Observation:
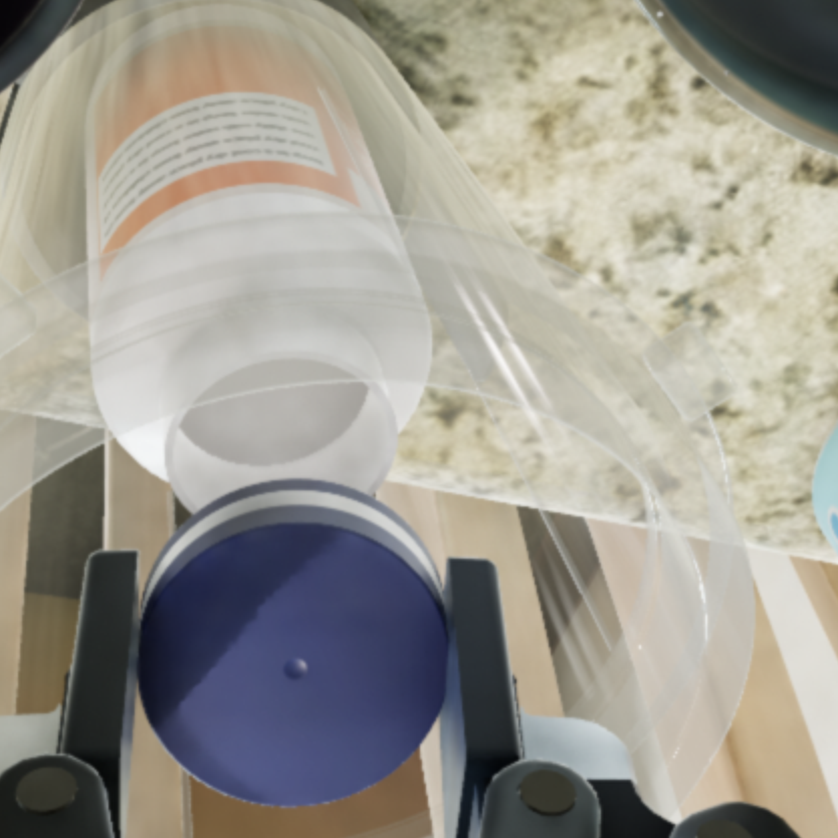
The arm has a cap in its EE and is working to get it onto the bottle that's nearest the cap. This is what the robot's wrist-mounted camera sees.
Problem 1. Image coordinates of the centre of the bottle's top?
(282, 448)

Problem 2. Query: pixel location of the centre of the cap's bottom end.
(294, 619)

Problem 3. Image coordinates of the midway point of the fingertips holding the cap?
(295, 605)

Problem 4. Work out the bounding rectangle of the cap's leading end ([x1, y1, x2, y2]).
[141, 477, 444, 754]

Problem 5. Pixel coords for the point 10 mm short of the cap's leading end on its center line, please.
(295, 655)

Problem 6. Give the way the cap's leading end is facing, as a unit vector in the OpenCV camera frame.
[-0.10, -0.23, 0.97]

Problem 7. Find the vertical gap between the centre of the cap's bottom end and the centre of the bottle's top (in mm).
14.9 mm

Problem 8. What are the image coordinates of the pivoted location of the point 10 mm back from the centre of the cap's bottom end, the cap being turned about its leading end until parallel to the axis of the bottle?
(304, 674)

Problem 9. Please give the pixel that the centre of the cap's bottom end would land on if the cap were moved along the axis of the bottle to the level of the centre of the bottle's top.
(280, 545)

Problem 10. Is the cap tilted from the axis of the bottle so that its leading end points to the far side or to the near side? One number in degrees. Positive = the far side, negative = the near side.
18

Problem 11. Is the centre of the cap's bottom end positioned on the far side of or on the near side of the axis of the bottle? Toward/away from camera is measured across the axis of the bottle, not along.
far side

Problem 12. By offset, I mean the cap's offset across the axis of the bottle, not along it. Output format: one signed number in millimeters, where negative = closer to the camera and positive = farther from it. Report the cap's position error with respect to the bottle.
16.7
